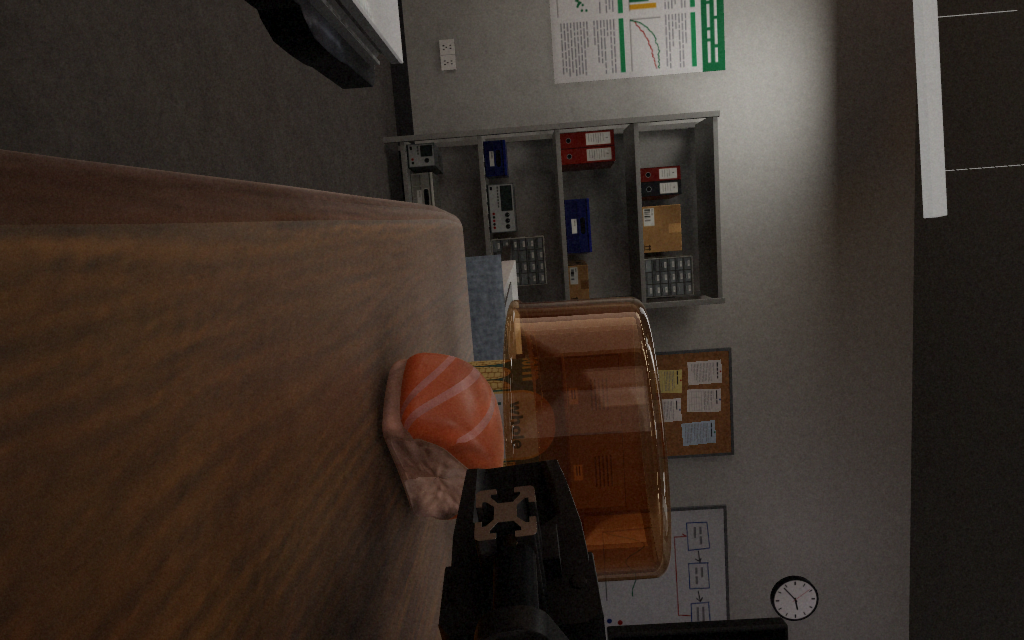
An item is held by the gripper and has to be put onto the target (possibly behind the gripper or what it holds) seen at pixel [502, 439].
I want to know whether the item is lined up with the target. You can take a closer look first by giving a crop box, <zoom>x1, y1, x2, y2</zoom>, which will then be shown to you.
<zoom>370, 200, 800, 630</zoom>
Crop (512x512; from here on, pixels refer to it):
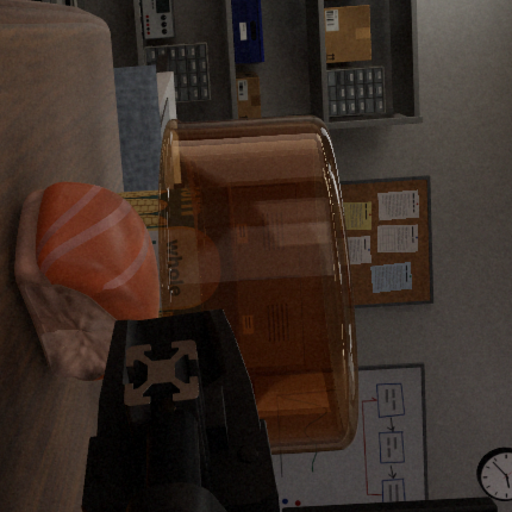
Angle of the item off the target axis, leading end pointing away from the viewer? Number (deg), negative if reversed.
5
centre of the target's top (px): (158, 284)
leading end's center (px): (184, 284)
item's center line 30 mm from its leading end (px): (303, 277)
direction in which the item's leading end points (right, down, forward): [-0.99, 0.08, 0.12]
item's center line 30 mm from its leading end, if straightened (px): (302, 277)
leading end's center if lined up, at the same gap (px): (184, 283)
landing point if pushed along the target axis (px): (157, 286)
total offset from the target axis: 2.3 mm
